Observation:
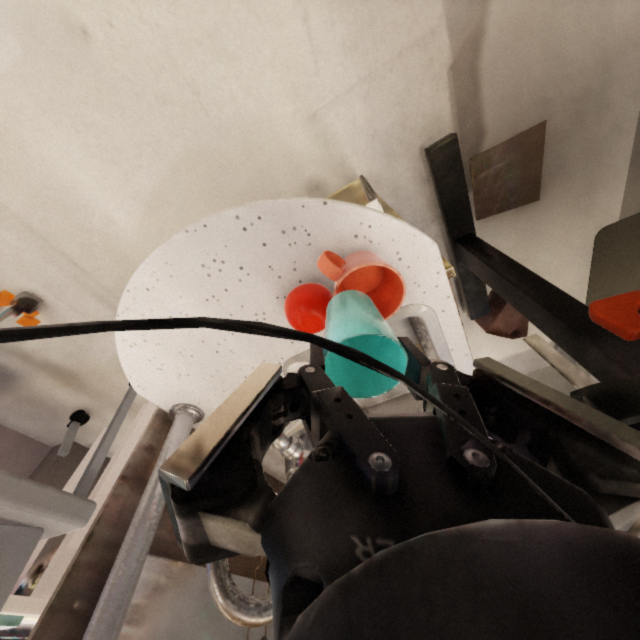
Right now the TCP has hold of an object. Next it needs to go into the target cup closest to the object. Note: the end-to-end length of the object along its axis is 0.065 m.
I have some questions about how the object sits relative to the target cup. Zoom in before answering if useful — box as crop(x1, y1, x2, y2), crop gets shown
crop(260, 230, 450, 420)
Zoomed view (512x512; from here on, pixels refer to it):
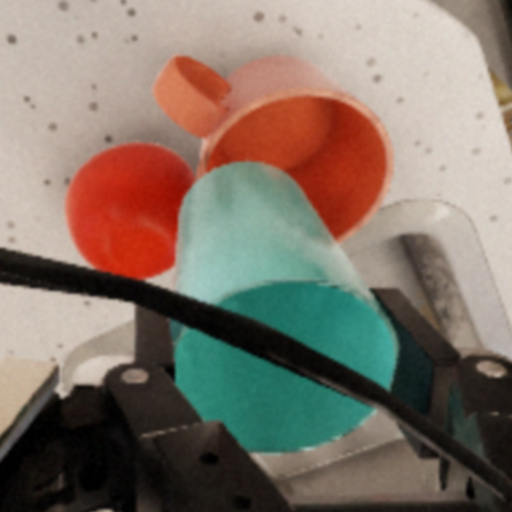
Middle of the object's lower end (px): (242, 218)
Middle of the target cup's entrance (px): (295, 181)
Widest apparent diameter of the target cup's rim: 187 px
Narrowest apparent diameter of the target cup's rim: 150 px
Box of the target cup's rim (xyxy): [203, 96, 386, 253]
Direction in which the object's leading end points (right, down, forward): [-0.02, -0.53, 0.85]
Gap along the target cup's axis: 11.1 mm
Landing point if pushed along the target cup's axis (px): (238, 196)
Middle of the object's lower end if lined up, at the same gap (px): (302, 201)
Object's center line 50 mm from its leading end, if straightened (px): (270, 342)

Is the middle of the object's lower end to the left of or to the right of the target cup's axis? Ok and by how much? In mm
Left, 17.3 mm

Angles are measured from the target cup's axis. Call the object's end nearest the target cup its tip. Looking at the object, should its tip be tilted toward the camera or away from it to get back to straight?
toward

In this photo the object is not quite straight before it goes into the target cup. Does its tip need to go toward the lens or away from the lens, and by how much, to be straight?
Toward the lens, 5°
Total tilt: 5°
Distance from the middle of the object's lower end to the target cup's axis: 17.3 mm
